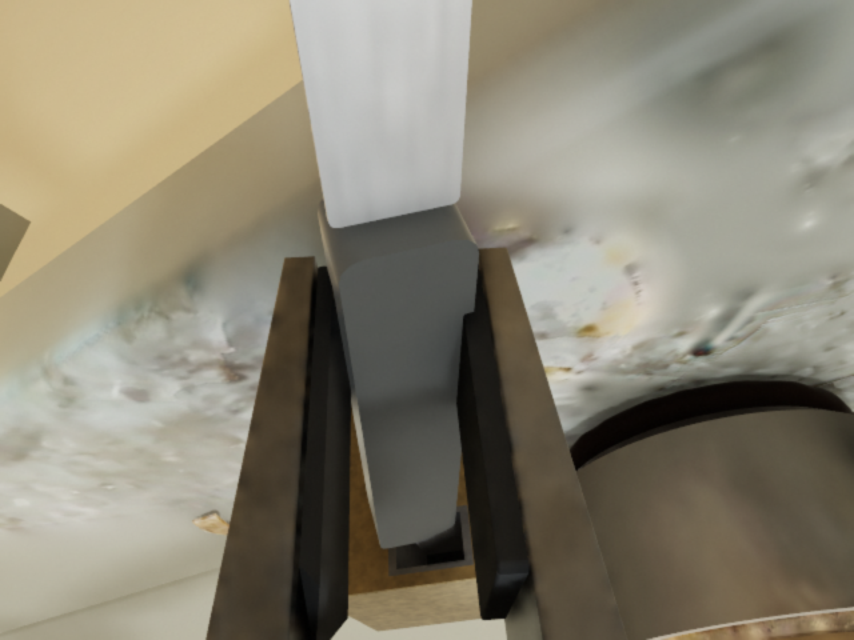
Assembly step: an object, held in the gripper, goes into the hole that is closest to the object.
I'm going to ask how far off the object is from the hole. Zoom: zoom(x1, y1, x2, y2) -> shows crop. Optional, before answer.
zoom(200, 260, 540, 600)
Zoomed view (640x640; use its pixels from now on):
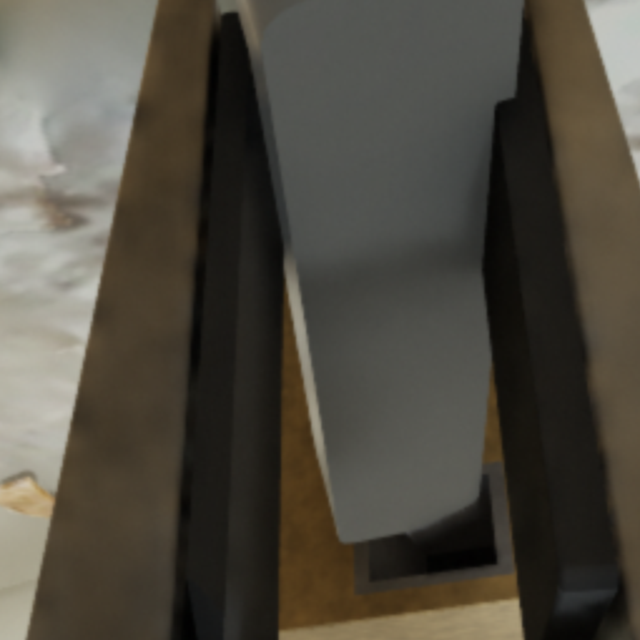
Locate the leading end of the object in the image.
(397, 485)
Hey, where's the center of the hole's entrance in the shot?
(429, 527)
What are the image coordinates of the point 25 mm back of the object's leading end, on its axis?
(392, 407)
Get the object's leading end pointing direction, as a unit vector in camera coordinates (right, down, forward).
[0.00, 0.62, 0.79]
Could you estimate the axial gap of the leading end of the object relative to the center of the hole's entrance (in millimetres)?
23.3
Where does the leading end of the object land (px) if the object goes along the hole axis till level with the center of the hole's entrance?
(441, 536)
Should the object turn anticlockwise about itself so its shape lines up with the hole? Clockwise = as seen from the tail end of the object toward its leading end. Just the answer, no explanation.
no
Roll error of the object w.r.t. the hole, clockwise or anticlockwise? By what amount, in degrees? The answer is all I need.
14° anticlockwise
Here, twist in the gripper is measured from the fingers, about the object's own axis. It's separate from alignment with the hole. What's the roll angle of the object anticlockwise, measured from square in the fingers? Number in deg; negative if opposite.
14
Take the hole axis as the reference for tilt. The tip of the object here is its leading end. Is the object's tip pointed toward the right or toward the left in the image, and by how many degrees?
Toward the left, 15°
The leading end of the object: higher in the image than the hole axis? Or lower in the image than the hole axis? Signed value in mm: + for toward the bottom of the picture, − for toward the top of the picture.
1.5
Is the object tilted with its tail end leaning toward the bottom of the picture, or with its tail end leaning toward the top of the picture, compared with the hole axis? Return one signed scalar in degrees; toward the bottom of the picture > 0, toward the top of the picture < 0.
-1
